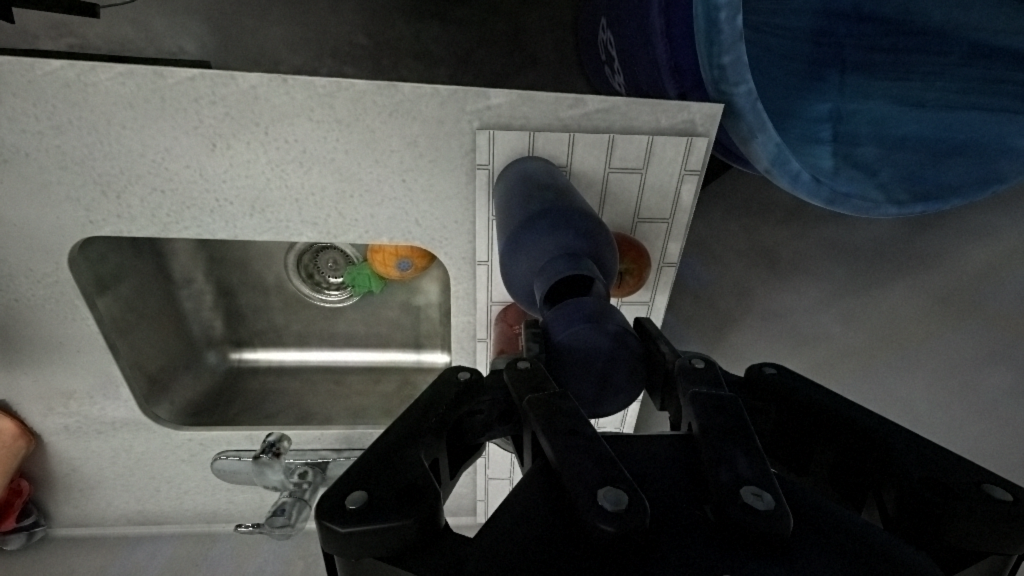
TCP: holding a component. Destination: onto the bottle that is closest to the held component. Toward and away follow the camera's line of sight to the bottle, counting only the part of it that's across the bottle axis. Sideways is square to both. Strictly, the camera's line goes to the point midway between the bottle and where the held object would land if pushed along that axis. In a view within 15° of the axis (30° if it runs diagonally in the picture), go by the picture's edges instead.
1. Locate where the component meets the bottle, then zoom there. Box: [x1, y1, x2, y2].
[500, 240, 680, 420]
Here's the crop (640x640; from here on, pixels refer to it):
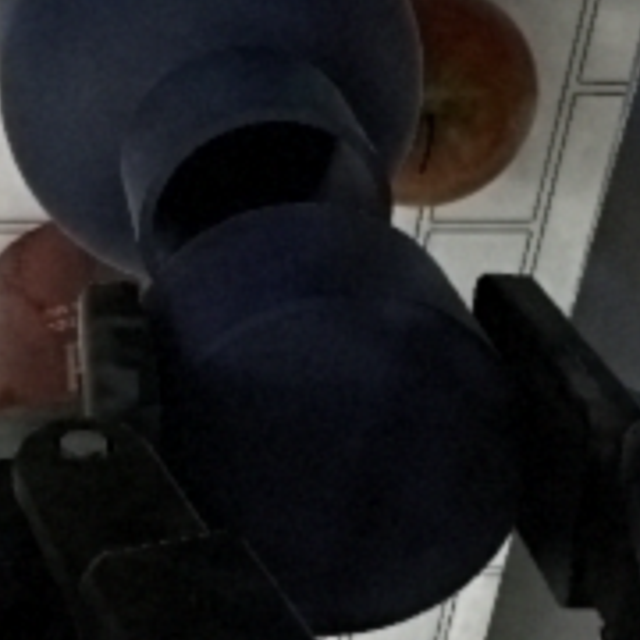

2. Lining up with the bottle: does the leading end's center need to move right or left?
right

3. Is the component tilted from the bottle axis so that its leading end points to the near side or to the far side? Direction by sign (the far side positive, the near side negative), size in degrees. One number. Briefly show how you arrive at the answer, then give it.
If it were straight, the component would be seen about 38° from end-on
It's seen about 29° from end-on
Its rear end leans 38 - 29 = 9° to the near side, so its leading end points to the far side
Answer: 9

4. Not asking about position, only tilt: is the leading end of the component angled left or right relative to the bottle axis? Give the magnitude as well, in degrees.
0°

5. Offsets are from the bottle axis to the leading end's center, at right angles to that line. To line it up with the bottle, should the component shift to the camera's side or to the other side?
the camera's side

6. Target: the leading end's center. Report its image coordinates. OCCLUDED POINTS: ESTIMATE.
[293, 358]

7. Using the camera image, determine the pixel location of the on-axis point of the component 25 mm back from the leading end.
[332, 464]

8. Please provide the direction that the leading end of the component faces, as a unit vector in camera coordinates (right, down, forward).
[0.00, -0.33, 0.94]

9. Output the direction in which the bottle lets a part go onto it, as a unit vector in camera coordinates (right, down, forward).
[-0.07, -0.47, 0.88]

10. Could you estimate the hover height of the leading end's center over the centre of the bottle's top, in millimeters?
28.4 mm

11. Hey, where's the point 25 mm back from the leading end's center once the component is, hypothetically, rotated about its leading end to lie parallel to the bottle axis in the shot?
[344, 492]

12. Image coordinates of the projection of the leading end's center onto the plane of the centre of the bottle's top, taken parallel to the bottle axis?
[249, 241]

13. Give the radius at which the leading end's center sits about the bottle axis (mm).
3.6 mm
